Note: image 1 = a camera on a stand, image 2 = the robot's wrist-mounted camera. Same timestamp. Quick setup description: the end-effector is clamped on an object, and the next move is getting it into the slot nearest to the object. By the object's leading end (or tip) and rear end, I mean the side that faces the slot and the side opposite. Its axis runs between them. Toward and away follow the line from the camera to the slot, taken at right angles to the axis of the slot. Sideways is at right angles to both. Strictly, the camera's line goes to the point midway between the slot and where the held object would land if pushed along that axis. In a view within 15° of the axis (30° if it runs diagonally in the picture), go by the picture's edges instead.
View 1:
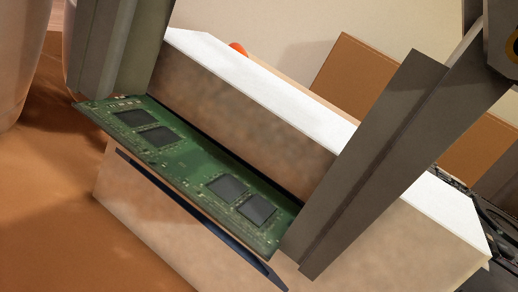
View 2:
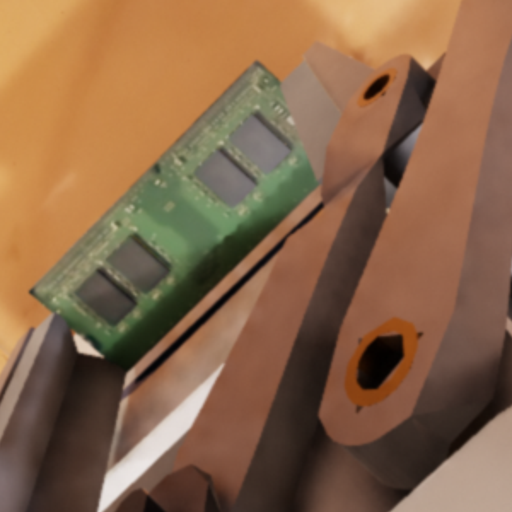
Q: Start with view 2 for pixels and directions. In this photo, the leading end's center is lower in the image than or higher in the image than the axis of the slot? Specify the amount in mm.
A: 0.2 mm lower

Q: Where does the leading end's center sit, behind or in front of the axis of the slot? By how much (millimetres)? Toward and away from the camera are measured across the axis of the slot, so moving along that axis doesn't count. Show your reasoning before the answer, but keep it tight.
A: View 2: leading end at [236, 265], slot at [249, 275]
View 1: leading end at [218, 148], slot at [224, 151]
Let g be the gap along the axis, d the offset away from view 2's camera, and s the offset downward in view 2
s ≈ 0.2 mm
In view 2 it looks 3.4 mm out along the axis: 0.93 g + 0.37 d = 3.4
In view 1 it looks -1.8 mm across the axis (down is positive): 0.8 d + 0.6 s = -1.8
Solving: g = 4.6 mm, d = -2.4 mm
Final answer: 2.4 mm in front

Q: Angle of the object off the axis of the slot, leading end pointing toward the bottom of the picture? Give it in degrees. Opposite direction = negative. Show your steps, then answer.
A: Leading end at [236, 265]
20 mm back along its center line: [169, 204]
If it were straight, that would be at [170, 203]
The difference has a component of 1.1 px toward the bottom of the picture
At about 4.84 px/mm, that's 1.1 / 4.84 = 0.2 mm
Its rear end leans asin(0.2 / 20) = 1° that way, so its leading end points toward the top of the picture
Final answer: -1
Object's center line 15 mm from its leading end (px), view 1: [191, 160]
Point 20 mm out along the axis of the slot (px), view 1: [189, 167]
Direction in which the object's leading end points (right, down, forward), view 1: [0.43, -0.23, 0.87]
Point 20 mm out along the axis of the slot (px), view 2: [184, 215]
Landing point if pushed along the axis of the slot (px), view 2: [252, 279]
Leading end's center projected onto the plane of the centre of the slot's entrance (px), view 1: [225, 145]

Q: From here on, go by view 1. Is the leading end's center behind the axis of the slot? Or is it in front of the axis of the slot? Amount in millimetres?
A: 1.5 mm in front

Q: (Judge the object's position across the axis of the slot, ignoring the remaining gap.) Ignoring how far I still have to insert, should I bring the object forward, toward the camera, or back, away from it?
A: I should bring it back.
